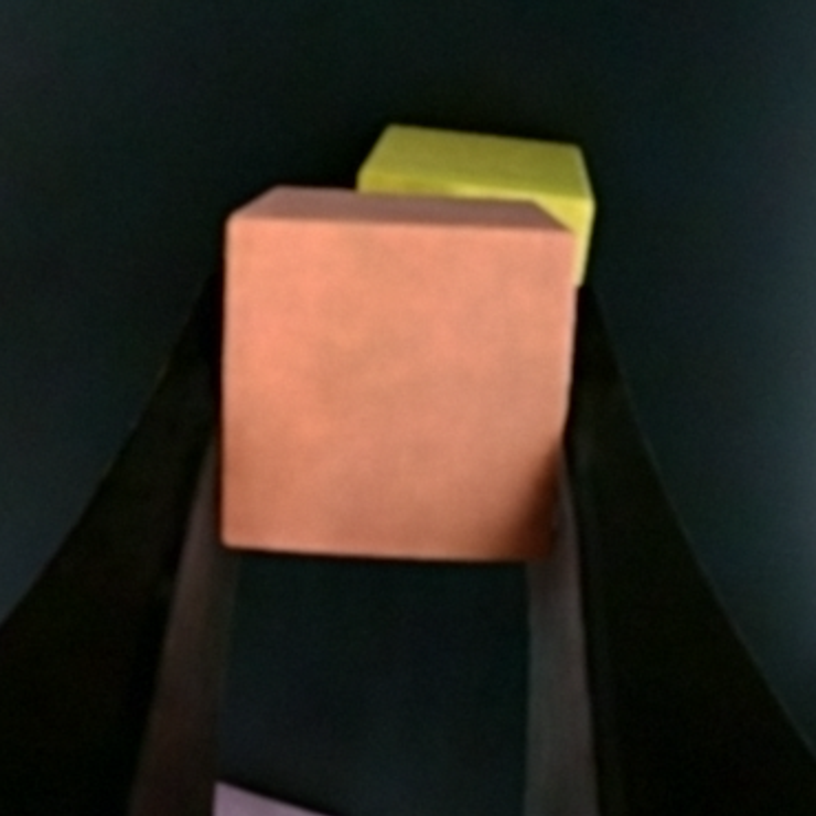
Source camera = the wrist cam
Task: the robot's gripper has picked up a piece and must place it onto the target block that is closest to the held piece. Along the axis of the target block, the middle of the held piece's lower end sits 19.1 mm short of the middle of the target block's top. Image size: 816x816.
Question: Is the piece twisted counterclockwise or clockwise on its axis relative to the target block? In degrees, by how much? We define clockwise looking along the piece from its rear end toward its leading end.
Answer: Counterclockwise, 4.0°
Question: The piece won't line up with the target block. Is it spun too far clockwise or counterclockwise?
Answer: It's spun 4.0° too far counterclockwise.
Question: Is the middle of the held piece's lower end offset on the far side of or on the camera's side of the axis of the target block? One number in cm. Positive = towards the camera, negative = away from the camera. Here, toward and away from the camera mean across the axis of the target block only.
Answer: 0.12
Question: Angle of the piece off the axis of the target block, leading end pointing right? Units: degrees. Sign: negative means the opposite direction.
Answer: -3.8
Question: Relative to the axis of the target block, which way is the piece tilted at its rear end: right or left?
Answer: Right
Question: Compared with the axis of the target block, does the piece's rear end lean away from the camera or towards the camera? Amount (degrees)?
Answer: Towards, 11.0°
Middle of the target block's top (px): (460, 295)
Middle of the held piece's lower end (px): (399, 325)
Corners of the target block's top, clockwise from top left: (355, 169), (594, 199), (558, 413), (335, 382)
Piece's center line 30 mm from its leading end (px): (396, 386)
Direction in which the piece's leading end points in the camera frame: [0.06, -0.08, 1.00]
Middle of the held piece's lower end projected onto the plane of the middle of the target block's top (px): (413, 277)
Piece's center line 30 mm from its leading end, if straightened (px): (367, 431)
